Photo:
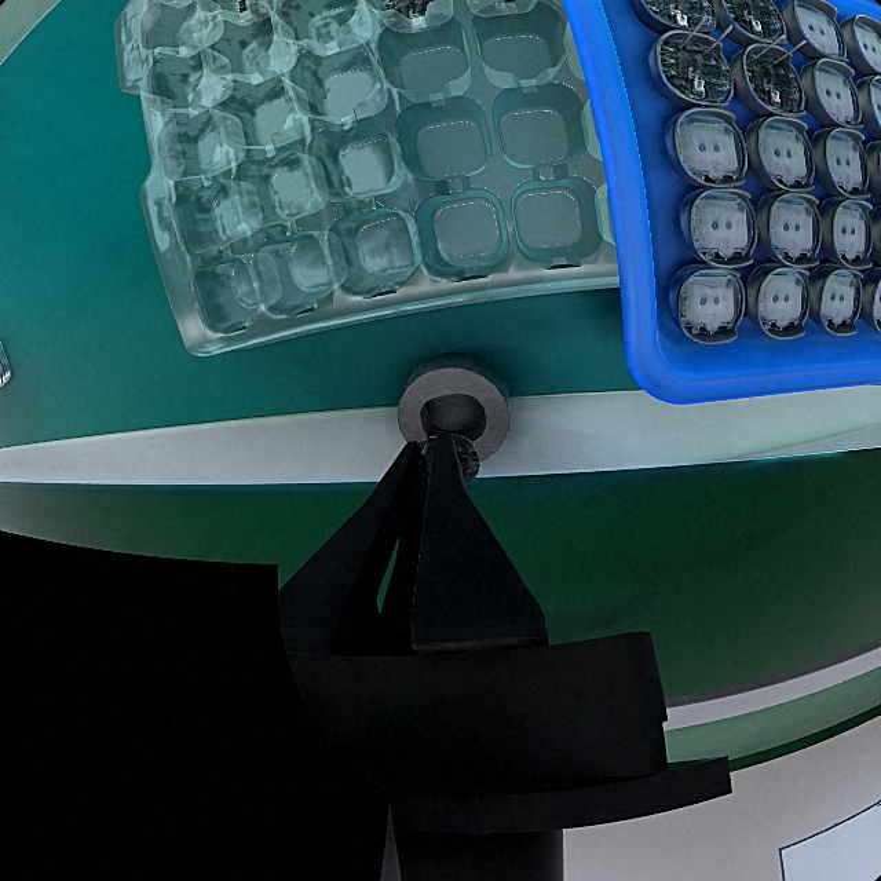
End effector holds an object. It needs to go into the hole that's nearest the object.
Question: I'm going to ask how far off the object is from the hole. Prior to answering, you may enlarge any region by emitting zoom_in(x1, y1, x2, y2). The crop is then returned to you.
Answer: zoom_in(380, 350, 540, 510)
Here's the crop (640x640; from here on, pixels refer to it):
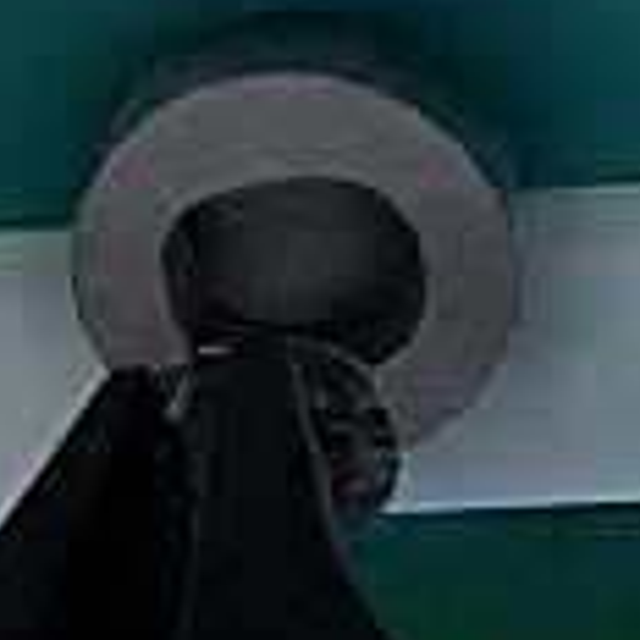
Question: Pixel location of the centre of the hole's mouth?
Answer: (292, 284)
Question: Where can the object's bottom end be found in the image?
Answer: (259, 451)
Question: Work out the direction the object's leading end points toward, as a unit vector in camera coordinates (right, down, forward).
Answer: [0.10, -0.40, 0.91]
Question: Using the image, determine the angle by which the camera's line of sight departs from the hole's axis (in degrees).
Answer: 29
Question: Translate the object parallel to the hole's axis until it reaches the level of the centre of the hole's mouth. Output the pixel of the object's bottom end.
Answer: (287, 314)
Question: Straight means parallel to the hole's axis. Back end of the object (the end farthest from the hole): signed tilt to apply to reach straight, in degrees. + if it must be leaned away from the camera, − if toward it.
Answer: 7°
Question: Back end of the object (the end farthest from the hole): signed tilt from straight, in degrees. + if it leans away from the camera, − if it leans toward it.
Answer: -7°
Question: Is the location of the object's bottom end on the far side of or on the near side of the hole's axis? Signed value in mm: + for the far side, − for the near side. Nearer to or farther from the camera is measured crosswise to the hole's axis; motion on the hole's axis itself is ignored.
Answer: 3.5
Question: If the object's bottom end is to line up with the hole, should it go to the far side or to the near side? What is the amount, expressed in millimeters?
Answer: 3.5 mm to the near side
